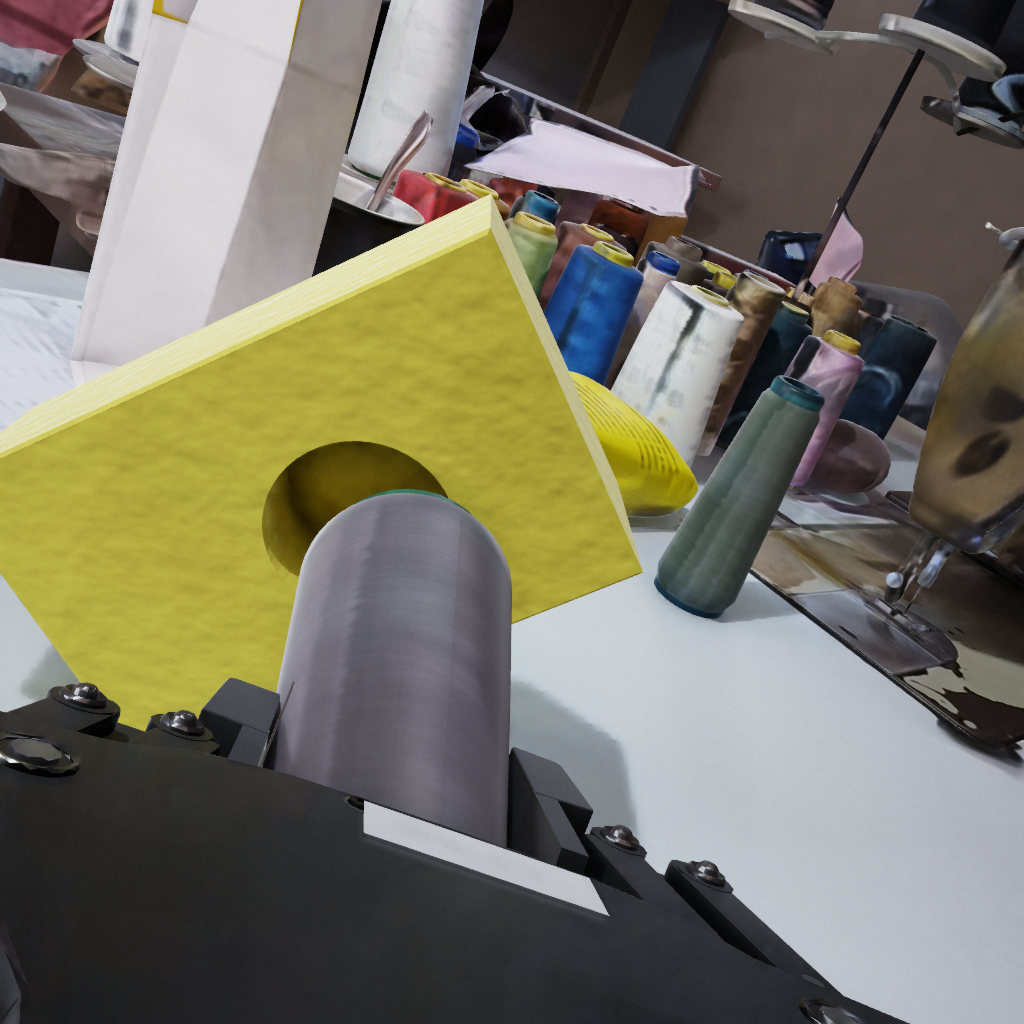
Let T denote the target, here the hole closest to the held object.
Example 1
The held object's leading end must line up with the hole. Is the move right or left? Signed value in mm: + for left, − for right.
11.4
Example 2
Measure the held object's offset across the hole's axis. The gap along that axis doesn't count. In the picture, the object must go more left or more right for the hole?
More left
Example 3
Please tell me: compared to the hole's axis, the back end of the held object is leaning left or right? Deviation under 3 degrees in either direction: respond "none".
none
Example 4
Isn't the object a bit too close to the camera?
Yes
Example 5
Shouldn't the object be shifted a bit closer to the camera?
No
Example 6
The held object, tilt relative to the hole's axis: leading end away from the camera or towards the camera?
away
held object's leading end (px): [407, 575]
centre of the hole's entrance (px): [359, 532]
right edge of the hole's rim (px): [454, 552]
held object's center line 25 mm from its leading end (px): [401, 632]
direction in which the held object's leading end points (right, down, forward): [-0.05, -0.32, 0.94]
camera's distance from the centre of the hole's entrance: 22.5 cm
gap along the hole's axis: 27.4 mm
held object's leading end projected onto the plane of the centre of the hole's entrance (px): [417, 516]
